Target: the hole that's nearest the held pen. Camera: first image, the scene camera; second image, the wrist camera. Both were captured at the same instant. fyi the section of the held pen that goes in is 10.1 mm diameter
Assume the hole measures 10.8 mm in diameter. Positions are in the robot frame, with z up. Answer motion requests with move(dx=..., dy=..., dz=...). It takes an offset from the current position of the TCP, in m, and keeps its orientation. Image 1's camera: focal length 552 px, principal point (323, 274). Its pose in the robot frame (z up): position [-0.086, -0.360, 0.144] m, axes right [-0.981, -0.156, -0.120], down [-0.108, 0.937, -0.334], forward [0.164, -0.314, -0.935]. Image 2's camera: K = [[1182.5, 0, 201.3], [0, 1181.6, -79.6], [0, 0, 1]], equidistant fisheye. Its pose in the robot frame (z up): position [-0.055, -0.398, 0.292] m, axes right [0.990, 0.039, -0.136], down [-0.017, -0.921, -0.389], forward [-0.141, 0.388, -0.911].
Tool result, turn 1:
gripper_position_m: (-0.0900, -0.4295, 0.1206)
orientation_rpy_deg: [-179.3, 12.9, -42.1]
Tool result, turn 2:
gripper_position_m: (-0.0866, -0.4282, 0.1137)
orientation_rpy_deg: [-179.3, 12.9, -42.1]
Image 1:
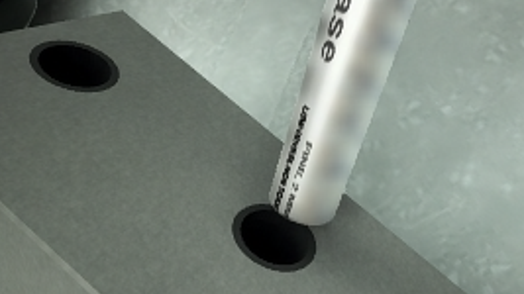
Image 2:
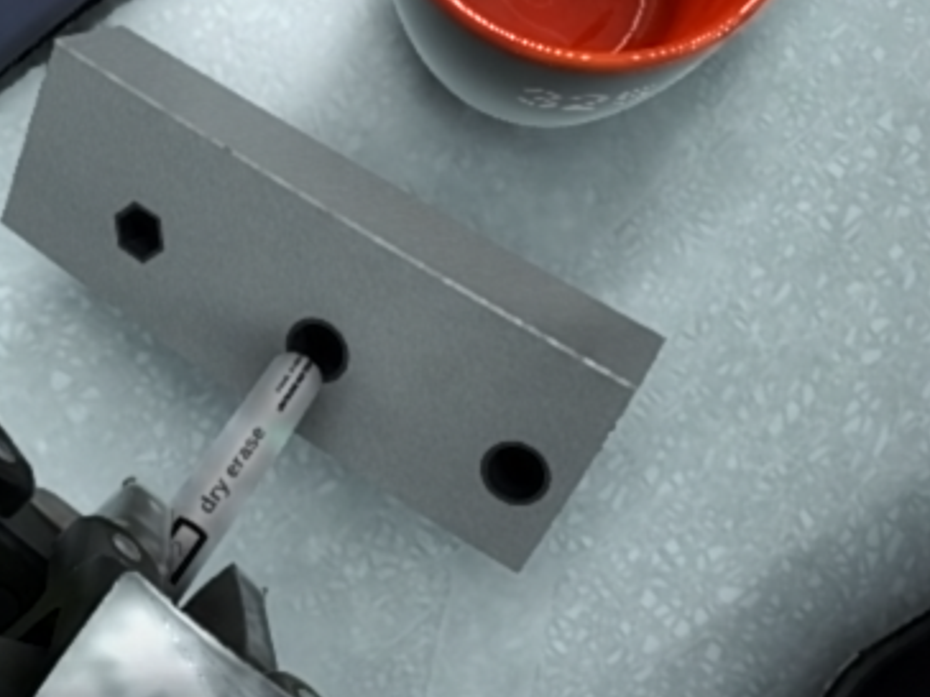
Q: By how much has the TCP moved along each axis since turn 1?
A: (0.0034, 0.0013, -0.0069)
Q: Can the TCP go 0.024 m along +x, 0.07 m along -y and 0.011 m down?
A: move(dx=0.0240, dy=-0.0700, dz=-0.0110)
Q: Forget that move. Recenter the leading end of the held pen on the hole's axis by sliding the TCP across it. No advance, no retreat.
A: move(dx=0.0016, dy=0.0026, dz=0.0020)
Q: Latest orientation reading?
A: [-179.3, 12.9, -42.1]
